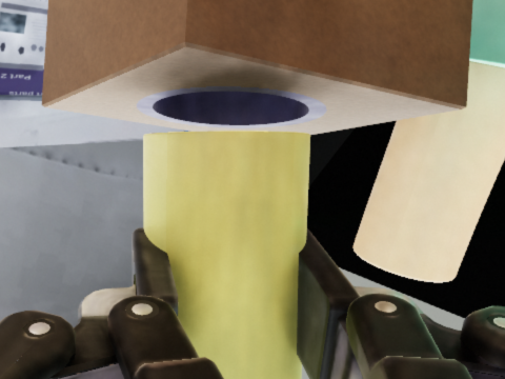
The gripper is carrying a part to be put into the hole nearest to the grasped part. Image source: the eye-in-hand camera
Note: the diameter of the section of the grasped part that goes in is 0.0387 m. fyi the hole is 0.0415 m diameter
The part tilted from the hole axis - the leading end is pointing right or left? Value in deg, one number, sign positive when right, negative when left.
-2
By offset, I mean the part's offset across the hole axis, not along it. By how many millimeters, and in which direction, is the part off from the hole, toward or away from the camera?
23.7 mm toward the camera
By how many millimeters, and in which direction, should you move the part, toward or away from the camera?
23.7 mm away from the camera
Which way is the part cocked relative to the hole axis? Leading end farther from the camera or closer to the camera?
closer
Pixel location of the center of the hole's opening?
(229, 110)
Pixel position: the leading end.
(224, 134)
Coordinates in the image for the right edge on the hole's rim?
(310, 112)
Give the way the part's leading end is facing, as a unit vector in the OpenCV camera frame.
[0.00, -0.99, -0.12]
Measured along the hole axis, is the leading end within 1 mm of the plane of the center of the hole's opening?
no
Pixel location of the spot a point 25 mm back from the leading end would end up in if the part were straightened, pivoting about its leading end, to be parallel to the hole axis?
(217, 241)
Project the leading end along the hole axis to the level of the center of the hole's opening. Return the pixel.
(227, 88)
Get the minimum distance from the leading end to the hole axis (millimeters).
23.7
